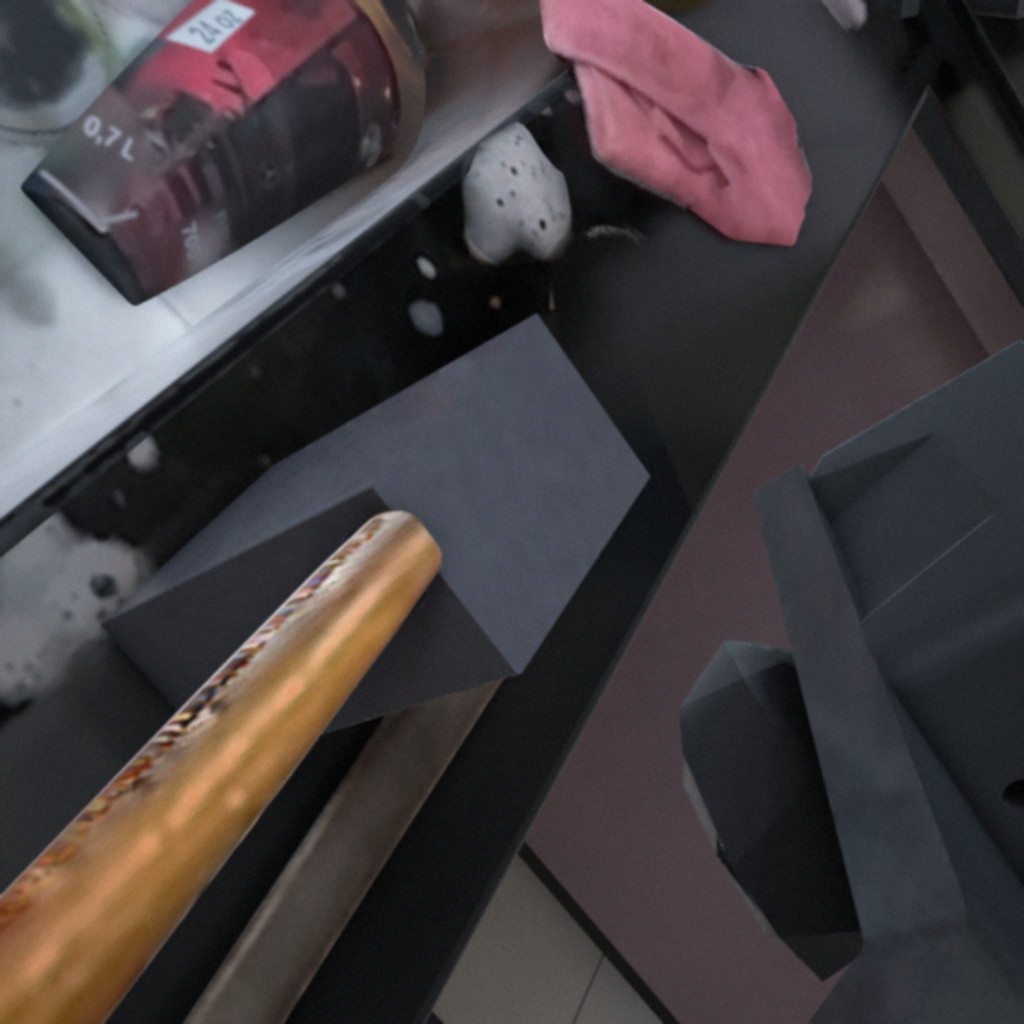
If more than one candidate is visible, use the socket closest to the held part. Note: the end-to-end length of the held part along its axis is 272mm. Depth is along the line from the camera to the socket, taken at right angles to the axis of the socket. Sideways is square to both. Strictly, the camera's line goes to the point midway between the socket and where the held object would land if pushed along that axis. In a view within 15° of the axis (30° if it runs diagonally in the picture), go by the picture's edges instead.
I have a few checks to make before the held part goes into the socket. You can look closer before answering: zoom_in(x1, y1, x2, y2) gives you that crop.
zoom_in(150, 370, 580, 800)
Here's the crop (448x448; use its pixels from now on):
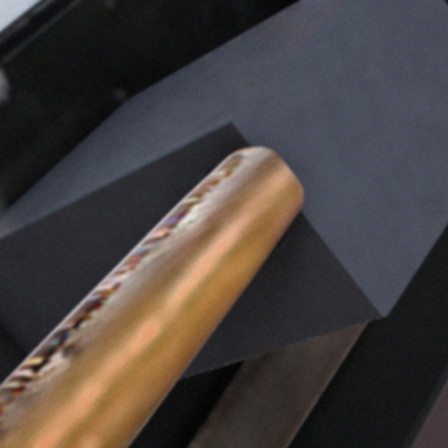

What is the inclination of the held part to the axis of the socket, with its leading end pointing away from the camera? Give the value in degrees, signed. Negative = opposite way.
-1

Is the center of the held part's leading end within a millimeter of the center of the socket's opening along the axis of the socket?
yes

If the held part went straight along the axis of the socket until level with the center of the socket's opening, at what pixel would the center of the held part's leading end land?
(271, 174)

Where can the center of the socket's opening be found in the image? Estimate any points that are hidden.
(241, 211)

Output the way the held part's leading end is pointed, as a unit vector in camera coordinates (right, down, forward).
[0.44, -0.57, 0.70]

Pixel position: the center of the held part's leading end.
(271, 174)

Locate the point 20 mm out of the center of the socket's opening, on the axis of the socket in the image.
(159, 306)

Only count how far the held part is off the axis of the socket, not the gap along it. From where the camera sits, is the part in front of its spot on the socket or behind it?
in front

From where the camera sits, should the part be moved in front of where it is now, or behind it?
behind

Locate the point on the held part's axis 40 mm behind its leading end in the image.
(85, 393)

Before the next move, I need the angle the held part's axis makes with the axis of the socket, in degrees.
1 degree
